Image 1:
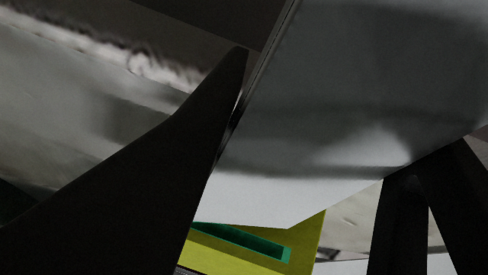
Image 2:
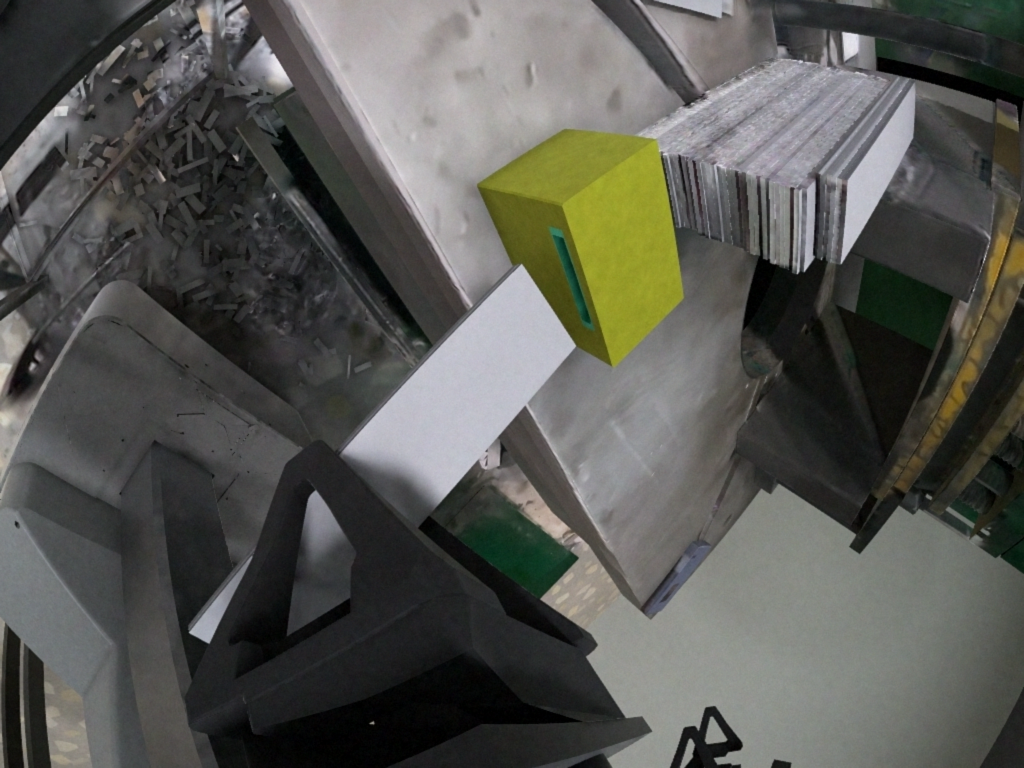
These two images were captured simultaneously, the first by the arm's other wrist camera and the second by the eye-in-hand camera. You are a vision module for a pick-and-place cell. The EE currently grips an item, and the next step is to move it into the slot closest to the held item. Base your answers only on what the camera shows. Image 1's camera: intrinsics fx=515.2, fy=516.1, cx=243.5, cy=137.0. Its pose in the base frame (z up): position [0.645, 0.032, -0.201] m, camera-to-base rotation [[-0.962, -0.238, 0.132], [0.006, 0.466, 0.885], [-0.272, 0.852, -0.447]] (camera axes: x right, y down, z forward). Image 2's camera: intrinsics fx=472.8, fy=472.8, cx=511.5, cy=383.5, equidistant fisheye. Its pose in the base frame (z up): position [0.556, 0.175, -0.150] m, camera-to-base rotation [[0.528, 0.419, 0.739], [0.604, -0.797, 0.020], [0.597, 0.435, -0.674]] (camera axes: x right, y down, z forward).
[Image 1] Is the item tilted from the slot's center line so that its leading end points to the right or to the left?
Right
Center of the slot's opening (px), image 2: (573, 282)
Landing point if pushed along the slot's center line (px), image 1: (230, 226)
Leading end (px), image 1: (237, 219)
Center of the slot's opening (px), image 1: (236, 236)
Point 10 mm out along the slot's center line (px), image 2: (552, 300)
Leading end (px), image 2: (546, 306)

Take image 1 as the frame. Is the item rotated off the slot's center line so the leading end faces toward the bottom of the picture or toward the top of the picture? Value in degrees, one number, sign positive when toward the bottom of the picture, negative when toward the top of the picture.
-5
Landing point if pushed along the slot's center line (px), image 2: (570, 286)
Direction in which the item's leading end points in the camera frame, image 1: [-0.19, 0.30, 0.93]
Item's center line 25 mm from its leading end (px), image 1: (252, 206)

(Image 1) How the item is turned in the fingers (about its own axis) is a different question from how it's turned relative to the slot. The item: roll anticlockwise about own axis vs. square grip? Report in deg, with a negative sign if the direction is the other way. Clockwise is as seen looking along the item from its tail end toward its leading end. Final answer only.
13
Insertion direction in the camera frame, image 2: [0.73, -0.65, 0.22]
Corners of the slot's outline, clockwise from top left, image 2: (552, 234), (563, 237), (592, 325), (581, 319)
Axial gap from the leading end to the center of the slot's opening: 11.2 mm
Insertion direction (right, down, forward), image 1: [-0.26, 0.38, 0.89]

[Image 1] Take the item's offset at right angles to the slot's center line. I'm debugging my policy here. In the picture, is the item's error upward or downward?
Upward

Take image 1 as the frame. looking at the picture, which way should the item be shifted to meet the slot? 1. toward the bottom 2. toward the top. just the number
1
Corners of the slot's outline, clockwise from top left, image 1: (191, 212), (284, 247), (280, 260), (186, 225)

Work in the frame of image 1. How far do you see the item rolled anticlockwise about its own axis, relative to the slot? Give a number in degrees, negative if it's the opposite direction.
15

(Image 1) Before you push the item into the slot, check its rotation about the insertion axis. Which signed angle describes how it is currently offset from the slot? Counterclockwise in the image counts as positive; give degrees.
+15°
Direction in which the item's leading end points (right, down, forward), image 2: [0.64, -0.72, 0.26]
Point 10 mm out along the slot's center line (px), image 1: (243, 230)

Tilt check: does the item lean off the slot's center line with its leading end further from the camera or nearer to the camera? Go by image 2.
Further

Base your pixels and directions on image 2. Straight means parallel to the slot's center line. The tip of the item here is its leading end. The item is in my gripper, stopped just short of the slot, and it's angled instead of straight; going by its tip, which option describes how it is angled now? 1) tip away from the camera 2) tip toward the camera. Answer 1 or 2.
1
